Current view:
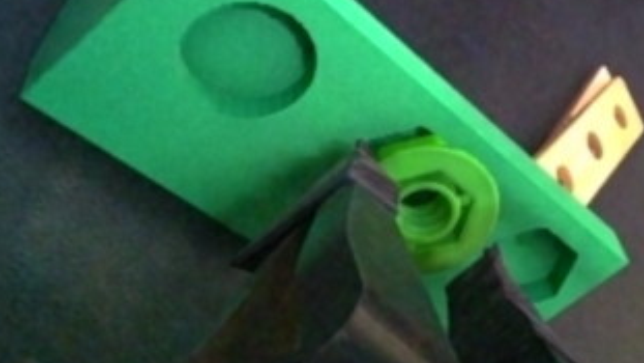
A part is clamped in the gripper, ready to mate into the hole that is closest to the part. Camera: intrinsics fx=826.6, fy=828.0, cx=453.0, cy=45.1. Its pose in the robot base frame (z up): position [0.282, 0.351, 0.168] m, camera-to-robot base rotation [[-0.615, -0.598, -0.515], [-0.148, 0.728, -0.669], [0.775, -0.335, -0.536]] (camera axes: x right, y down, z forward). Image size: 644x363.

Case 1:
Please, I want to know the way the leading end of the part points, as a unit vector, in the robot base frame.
[-0.12, -0.87, -0.48]
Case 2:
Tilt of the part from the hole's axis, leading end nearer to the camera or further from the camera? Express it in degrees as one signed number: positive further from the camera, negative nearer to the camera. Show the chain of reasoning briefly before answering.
If it were straight, the part would be seen about 42° from end-on
It's seen about 34° from end-on
Its tail end leans 42 - 34 = 8° nearer to the camera, so its leading end points further from the camera
Final answer: 8
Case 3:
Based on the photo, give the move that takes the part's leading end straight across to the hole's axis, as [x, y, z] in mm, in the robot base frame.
[1.9, 1.1, -2.5]
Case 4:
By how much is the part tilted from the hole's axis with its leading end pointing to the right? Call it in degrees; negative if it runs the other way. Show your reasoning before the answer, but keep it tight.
Leading end at (416,183)
10 mm back along its center line: (422,207)
If it were straight, that would be at (423,212)
The difference has a component of 0.2 px to the left
At about 4.45 px/mm, that's 0.2 / 4.45 = 0.0 mm
Its tail end leans asin(0.0 / 10) = 0° that way
Final answer: 0
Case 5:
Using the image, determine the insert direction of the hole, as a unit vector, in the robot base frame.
[0.00, -0.91, -0.42]
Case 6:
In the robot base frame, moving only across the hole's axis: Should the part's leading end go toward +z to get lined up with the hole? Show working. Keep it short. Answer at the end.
Move to the right ≈ -3.3 mm, along [-0.52, -0.36, 0.78]
Move further from the camera ≈ -0.2 mm, along [-0.86, 0.22, -0.47]
z: -3.3 × 0.78 + -0.2 × -0.47 = -2.5 mm
Final answer: no
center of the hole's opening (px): (401,180)
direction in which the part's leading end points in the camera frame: [-0.17, -0.40, 0.90]
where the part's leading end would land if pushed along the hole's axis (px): (415,177)
